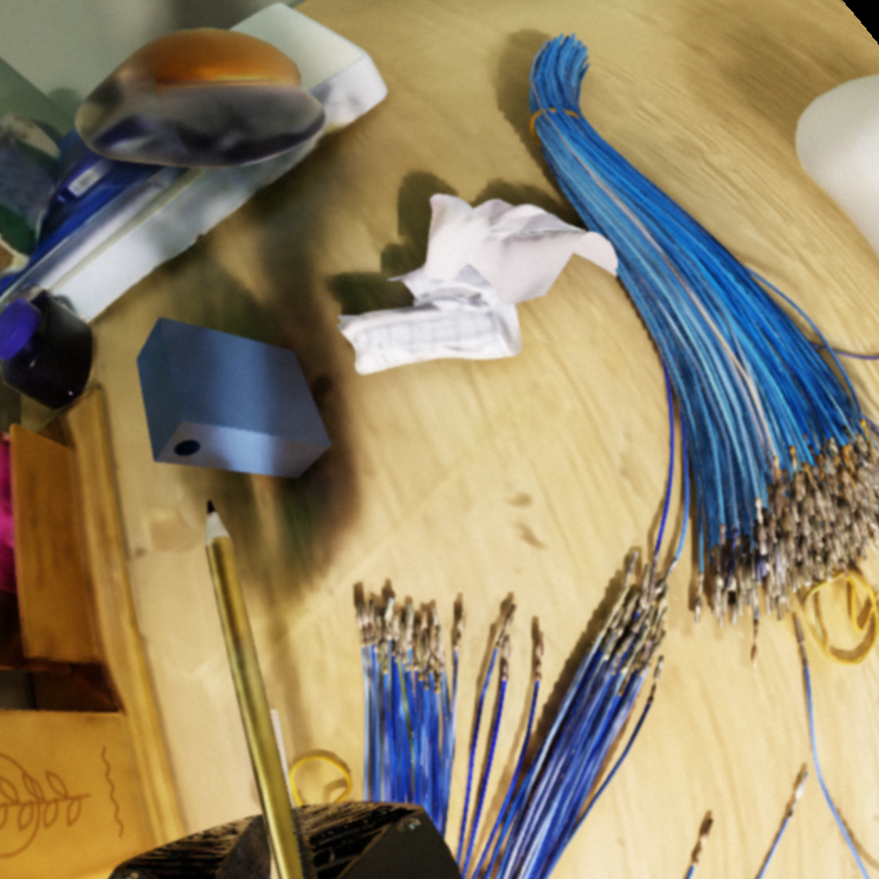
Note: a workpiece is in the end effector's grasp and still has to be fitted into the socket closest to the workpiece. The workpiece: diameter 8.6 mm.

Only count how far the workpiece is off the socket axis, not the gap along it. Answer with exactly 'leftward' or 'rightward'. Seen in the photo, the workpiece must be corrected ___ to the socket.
leftward

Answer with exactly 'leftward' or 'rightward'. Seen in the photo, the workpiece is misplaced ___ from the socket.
rightward

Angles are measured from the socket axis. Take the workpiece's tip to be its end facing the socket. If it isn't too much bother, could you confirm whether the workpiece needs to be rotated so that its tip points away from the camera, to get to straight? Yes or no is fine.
Yes

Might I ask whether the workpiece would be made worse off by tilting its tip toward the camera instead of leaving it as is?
Yes

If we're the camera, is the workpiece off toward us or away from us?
toward us

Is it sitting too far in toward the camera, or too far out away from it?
Too far in toward the camera
